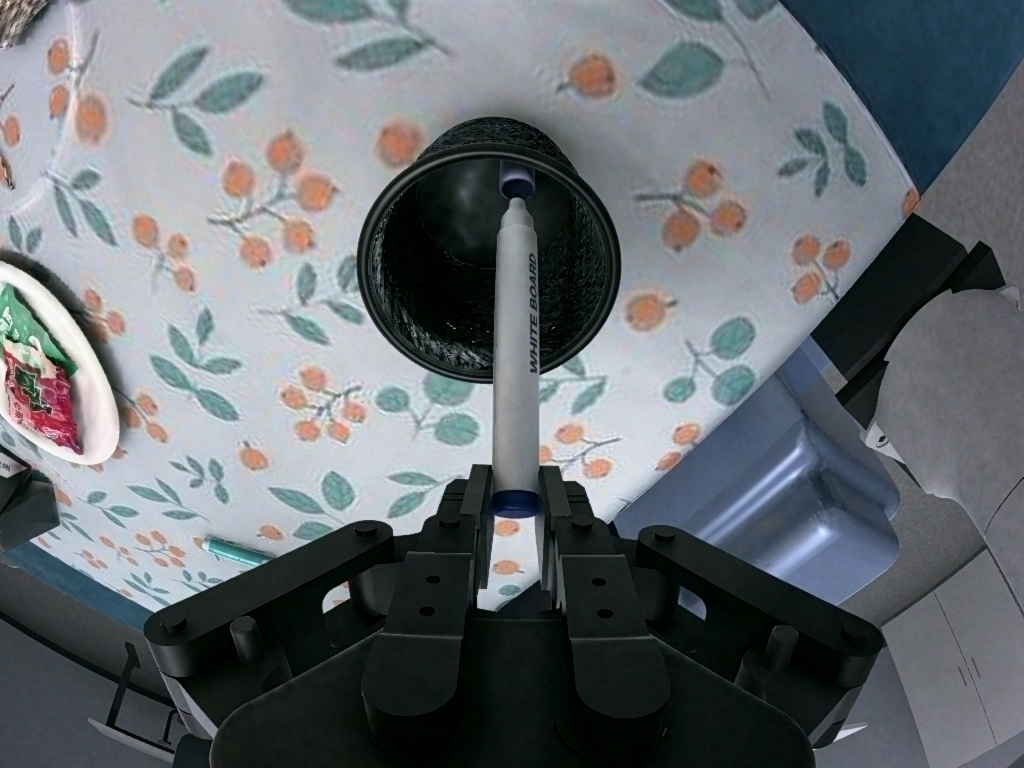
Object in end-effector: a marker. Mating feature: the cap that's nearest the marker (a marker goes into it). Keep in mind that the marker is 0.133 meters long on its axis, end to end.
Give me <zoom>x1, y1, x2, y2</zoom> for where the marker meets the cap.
<zoom>440, 120, 580, 260</zoom>
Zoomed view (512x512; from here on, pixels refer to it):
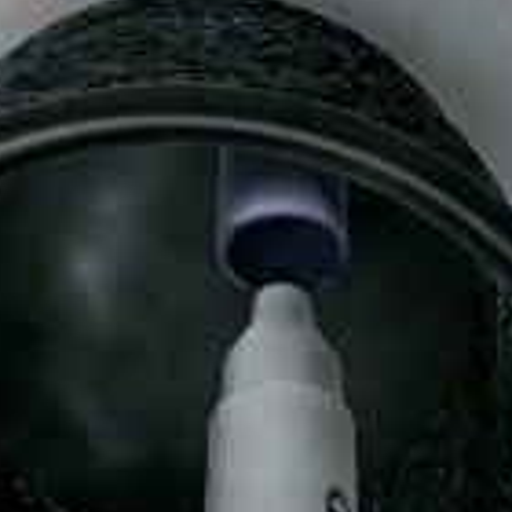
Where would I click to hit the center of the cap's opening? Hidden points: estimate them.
[283, 255]
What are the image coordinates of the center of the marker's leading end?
[282, 270]
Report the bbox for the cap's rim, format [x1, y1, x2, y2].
[227, 217, 338, 291]
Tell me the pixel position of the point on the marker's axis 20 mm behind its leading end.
[281, 390]
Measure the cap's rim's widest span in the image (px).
111
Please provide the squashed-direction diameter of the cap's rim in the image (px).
73
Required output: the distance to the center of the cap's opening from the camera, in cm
23.1 cm
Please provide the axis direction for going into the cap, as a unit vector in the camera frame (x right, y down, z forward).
[-0.01, -0.94, 0.35]
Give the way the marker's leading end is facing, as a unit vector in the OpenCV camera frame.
[0.01, -0.89, 0.46]
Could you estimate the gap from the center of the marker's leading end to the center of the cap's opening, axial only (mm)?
9.1
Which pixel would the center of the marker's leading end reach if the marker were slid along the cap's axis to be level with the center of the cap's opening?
[281, 214]
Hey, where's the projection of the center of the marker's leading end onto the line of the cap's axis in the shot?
[283, 310]
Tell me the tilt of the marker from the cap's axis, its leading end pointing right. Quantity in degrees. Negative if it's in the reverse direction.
1
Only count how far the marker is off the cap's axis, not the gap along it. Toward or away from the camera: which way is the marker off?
Toward the camera
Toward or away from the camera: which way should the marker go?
Away from the camera
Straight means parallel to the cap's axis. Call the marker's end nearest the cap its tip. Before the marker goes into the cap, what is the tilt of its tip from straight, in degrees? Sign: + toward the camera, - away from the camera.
-7°
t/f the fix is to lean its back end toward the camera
false
